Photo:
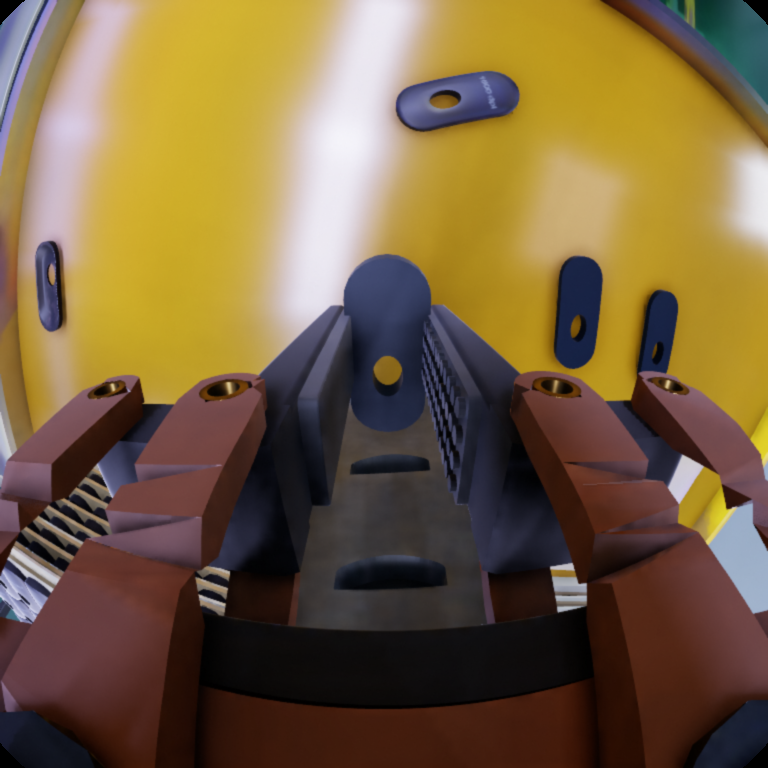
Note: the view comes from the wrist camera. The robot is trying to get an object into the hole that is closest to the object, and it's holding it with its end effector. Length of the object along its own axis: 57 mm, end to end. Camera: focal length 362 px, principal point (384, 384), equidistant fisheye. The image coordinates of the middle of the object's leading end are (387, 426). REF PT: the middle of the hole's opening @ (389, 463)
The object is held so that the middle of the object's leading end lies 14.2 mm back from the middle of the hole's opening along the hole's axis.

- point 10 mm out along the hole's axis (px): (387, 439)
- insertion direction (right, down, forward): [0.07, 0.91, 0.40]
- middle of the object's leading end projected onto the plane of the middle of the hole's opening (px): (390, 460)

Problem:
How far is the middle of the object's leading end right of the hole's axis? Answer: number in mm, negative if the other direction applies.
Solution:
+0.3

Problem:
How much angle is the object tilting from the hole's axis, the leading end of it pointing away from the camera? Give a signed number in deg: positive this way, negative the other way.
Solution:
+10

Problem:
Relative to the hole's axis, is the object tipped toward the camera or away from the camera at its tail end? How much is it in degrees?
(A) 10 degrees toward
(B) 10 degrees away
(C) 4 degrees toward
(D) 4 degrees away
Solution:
A

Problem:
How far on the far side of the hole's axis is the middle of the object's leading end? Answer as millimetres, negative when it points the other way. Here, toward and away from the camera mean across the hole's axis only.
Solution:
+1.8

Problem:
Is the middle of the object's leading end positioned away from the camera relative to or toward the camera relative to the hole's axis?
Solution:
away

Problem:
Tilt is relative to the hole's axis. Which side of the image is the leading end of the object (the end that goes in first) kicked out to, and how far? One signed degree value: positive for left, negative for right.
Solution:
3°

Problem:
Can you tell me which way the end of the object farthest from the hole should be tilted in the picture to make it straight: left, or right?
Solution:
Left
